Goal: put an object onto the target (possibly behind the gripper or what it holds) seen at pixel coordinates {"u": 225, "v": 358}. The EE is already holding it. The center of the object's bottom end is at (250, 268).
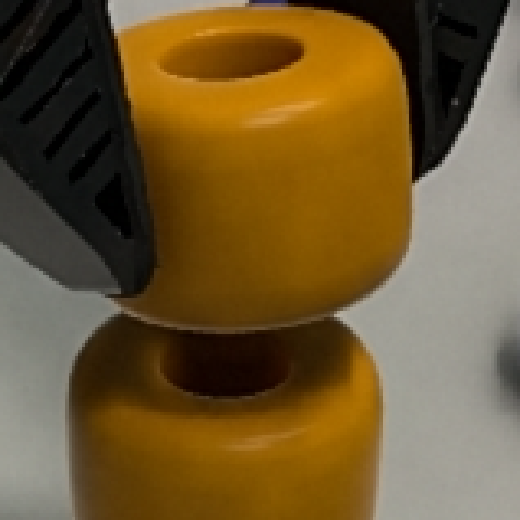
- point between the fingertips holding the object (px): (264, 236)
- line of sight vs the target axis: 57°
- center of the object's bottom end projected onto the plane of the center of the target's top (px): (248, 365)
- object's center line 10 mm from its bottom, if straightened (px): (252, 163)
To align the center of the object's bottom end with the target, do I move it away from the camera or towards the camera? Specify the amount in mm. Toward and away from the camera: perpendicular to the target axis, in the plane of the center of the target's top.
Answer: 1.1 mm away
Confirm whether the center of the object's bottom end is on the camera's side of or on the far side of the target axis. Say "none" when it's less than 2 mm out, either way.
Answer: none
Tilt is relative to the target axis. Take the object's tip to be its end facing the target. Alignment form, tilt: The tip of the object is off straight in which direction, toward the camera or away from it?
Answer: The tip is off straight by 6° toward the camera.
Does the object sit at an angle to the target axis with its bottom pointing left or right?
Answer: right
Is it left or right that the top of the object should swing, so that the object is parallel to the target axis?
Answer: right
